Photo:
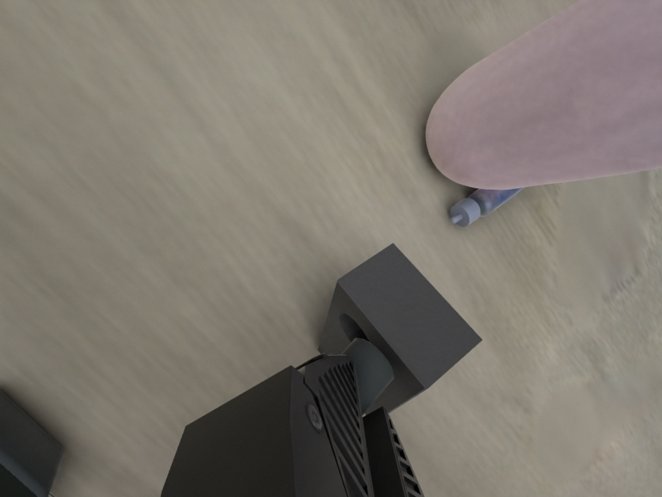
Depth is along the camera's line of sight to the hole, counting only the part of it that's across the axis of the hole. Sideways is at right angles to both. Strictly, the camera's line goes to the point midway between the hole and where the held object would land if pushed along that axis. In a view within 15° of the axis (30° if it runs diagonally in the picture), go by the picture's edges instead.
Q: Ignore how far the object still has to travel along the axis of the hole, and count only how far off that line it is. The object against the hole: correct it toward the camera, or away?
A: away
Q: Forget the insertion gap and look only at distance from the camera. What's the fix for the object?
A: Move it away from the camera.
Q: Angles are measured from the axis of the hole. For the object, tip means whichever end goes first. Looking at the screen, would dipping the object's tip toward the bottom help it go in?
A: Yes
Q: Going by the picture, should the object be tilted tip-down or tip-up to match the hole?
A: tip-down
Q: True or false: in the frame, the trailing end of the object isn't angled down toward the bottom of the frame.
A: False
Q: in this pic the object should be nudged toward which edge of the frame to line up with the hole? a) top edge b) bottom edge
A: a
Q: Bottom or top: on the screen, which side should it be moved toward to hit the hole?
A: top
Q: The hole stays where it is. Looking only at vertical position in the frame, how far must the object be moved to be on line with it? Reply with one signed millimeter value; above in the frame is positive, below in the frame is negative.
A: +10 mm
